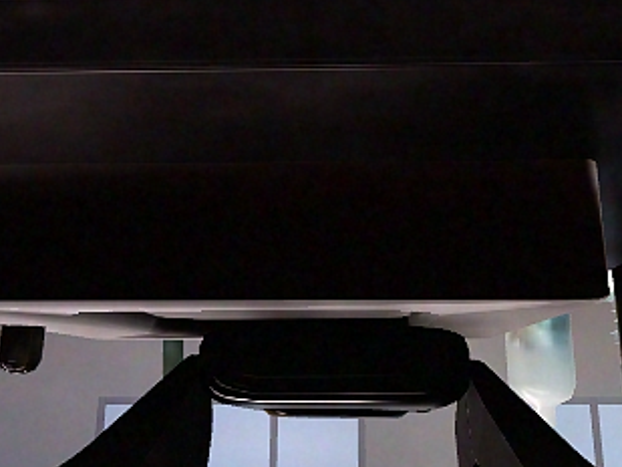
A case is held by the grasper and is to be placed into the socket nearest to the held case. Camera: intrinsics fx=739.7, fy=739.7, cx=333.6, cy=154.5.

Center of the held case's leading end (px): (336,342)
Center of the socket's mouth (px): (270,326)
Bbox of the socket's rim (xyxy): [49, 310, 445, 336]
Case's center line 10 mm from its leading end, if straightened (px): (336,407)
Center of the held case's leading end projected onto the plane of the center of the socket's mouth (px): (336,329)
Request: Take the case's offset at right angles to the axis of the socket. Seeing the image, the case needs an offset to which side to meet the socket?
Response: The left
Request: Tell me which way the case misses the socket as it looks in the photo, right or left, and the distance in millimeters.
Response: Right, 10.4 millimeters
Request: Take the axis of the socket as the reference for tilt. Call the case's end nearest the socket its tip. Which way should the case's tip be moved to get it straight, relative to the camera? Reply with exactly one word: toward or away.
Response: toward
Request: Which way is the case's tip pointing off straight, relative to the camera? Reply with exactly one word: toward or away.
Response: away
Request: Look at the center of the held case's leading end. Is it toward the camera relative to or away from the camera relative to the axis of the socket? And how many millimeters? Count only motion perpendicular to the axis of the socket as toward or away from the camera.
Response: Unclear from this view: somewhere between 4.0 mm away and 20.0 mm away. I'd look again from closer, or from another side.
